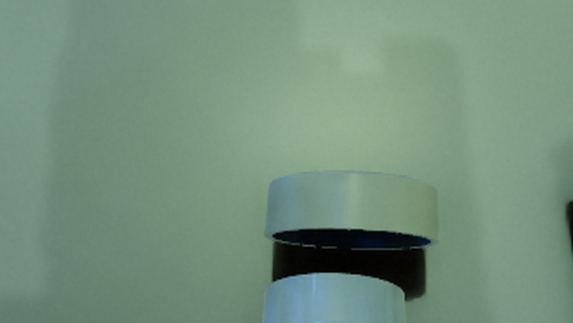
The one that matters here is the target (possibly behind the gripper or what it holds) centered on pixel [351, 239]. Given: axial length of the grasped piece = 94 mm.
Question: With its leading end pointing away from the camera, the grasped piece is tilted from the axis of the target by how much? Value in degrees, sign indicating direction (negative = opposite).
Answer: 13
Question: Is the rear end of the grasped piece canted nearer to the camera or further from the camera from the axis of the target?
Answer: Nearer
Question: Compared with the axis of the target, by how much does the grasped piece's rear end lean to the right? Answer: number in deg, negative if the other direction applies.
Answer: 1
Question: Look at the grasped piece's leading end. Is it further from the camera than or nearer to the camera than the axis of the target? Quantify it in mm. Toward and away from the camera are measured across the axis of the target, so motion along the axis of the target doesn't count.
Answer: Can't tell exactly from this view: somewhere between 8 mm nearer and 6 mm further. I'd look again from closer, or from another side.
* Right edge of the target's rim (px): [431, 243]
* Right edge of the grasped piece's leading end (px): [404, 296]
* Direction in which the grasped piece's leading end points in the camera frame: [0.02, -0.79, 0.61]
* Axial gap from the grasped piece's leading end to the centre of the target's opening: 12 mm
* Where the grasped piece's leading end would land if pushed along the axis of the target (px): [336, 240]
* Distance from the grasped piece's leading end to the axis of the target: 4 mm
